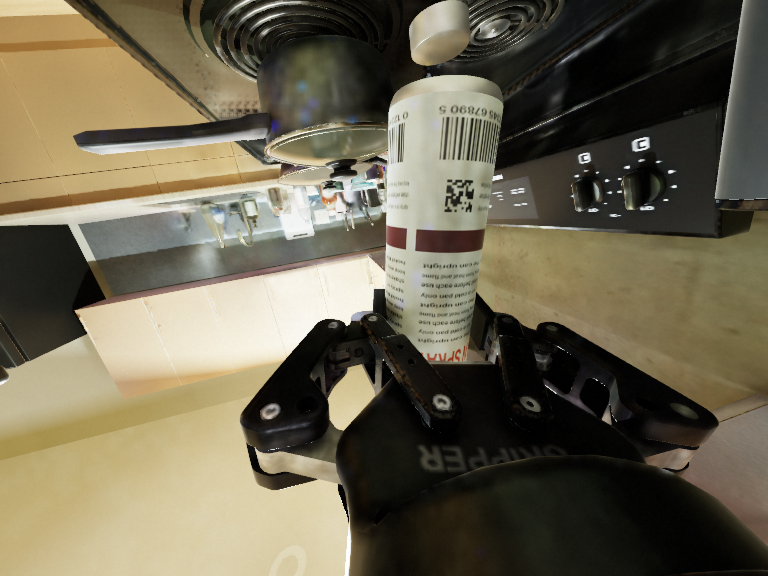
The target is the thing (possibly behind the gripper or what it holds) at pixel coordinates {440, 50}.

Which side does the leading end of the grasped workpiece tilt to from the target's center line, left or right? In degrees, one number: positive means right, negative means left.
10.0
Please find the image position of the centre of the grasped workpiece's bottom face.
(444, 98)
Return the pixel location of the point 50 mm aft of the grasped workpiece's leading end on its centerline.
(435, 208)
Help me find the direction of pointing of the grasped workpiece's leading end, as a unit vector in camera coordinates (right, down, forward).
[0.02, -0.94, -0.33]
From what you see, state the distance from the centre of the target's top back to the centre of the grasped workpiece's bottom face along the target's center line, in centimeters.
1.9 cm
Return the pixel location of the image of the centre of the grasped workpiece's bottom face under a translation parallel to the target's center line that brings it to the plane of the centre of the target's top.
(441, 49)
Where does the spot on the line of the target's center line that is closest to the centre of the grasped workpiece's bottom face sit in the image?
(443, 98)
